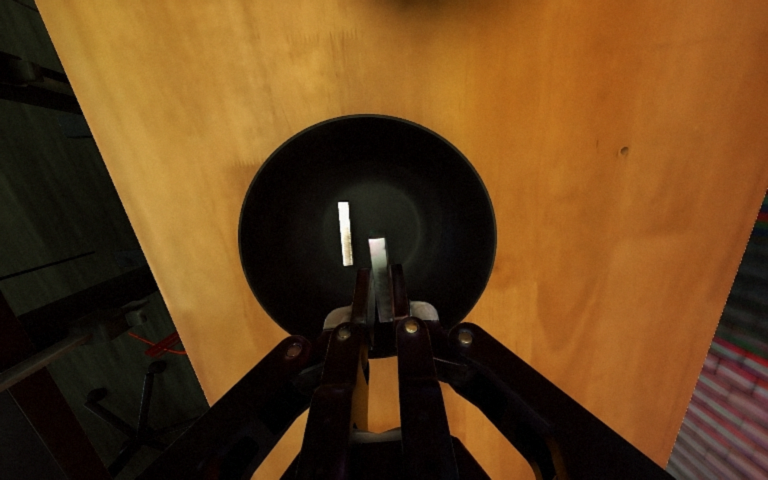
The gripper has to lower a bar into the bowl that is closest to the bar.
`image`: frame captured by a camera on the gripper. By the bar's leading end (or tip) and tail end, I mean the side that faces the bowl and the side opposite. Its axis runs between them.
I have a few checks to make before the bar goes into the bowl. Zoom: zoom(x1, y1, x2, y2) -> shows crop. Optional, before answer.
zoom(210, 0, 660, 450)
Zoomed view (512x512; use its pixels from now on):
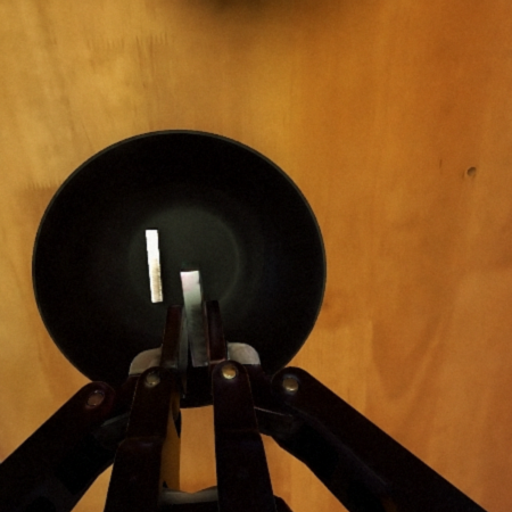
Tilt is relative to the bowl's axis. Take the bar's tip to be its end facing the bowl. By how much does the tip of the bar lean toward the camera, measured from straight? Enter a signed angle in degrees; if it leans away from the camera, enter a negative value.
6°
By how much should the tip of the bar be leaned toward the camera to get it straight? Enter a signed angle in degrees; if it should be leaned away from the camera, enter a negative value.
-6°
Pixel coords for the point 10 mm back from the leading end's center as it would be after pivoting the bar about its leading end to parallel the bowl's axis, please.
(197, 317)
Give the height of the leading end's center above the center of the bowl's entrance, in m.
0.012 m
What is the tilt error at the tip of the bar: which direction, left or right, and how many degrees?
Right, 3°
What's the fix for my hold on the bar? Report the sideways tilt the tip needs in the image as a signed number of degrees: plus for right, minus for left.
-3°
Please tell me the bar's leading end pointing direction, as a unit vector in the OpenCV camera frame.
[0.00, -0.38, 0.93]
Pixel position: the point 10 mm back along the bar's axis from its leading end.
(196, 319)
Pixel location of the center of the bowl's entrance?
(183, 291)
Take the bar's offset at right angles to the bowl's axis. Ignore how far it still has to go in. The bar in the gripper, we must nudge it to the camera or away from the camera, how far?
To the camera, 7 mm.
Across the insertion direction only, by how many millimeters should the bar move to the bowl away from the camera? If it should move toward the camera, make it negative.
-7 mm
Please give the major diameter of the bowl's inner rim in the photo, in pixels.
288 px
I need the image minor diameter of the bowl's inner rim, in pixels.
271 px
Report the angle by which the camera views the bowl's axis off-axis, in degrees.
20 degrees
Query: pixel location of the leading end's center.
(196, 309)
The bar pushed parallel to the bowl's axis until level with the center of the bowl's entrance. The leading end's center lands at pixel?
(195, 301)
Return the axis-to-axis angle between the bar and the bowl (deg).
6 degrees
